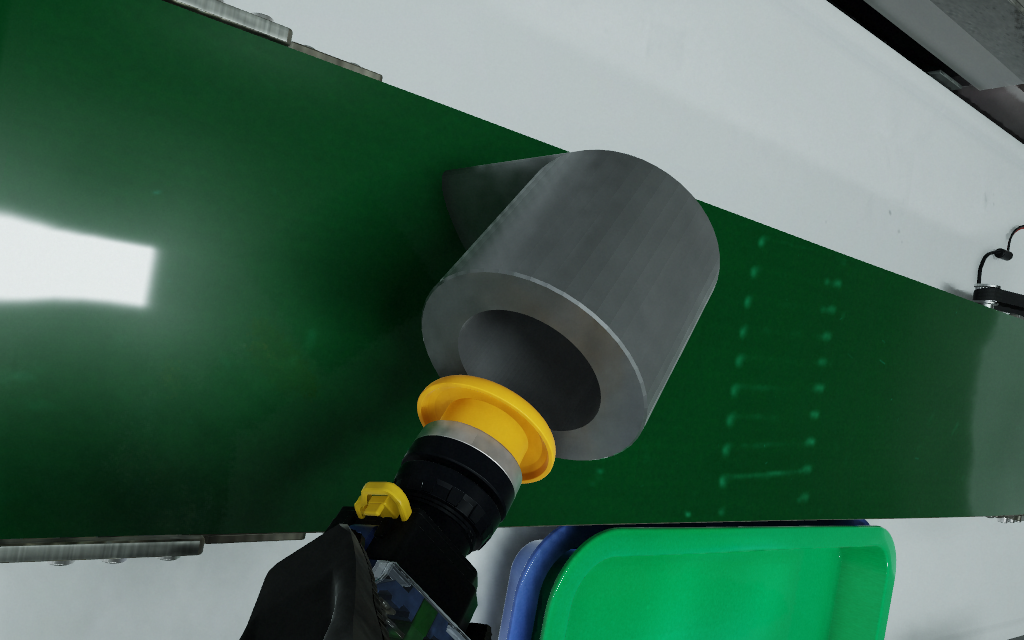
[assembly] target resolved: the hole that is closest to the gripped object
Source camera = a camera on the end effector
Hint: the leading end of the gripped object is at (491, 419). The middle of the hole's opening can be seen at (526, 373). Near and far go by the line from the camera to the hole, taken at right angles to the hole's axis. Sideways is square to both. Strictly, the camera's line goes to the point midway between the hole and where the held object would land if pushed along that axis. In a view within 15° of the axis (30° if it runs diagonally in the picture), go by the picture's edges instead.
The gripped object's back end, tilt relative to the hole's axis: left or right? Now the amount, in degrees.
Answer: Right, 5°

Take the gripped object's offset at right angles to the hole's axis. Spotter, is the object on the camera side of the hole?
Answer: No

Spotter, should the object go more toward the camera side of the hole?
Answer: Yes

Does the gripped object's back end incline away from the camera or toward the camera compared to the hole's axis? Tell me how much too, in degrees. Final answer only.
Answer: 0°

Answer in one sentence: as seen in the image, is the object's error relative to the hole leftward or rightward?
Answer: Its error is leftward.

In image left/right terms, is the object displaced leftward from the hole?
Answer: Yes

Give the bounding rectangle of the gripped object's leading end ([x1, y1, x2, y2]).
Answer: [430, 370, 555, 463]

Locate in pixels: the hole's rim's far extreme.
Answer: (501, 409)

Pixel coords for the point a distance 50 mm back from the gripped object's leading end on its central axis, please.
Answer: (396, 592)

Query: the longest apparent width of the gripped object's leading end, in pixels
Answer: 137 px

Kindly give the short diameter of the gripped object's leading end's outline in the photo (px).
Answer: 73 px

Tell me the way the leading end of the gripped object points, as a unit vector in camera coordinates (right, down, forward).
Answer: [0.39, -0.67, 0.63]

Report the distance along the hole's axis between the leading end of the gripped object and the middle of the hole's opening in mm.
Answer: 4.6 mm

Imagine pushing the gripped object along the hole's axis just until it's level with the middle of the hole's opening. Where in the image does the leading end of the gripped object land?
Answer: (500, 406)

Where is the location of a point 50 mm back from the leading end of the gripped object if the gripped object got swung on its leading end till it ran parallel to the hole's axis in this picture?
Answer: (379, 580)
